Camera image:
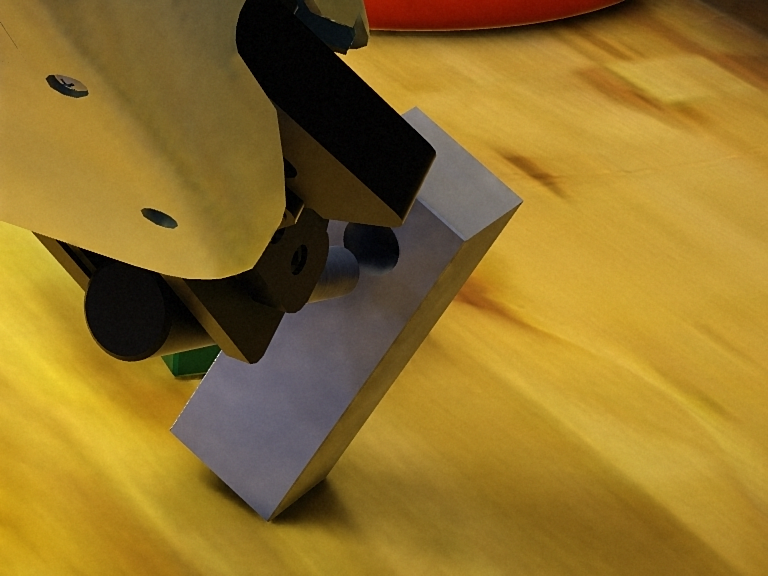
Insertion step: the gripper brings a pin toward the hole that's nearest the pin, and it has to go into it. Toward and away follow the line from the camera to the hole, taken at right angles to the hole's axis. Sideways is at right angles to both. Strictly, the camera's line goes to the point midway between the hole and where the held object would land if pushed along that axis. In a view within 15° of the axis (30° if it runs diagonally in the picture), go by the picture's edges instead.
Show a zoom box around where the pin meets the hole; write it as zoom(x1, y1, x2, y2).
zoom(270, 180, 420, 330)
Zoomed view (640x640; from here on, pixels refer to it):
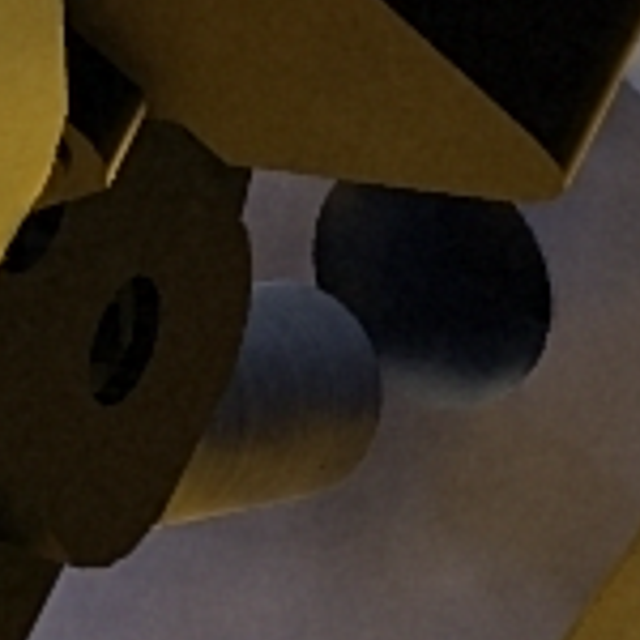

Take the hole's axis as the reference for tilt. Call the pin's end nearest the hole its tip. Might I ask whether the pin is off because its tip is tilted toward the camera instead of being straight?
No

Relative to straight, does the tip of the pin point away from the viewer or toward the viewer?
away

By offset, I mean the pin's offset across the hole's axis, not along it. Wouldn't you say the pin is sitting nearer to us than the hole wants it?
No

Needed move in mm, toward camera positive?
3.6 mm

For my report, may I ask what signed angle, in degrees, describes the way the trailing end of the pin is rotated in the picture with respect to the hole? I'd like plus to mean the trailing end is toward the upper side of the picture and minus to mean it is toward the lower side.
+11°

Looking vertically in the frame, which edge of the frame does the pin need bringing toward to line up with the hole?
The top edge
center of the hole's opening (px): [431, 279]
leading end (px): [301, 386]
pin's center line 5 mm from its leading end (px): [248, 396]
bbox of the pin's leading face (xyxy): [206, 278, 397, 495]
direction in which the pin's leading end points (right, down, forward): [0.46, -0.09, 0.88]
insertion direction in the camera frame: [0.50, -0.35, 0.79]
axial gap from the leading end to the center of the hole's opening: 8.0 mm
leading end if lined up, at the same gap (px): [343, 337]
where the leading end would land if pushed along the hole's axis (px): [389, 328]
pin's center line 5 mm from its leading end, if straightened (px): [245, 424]
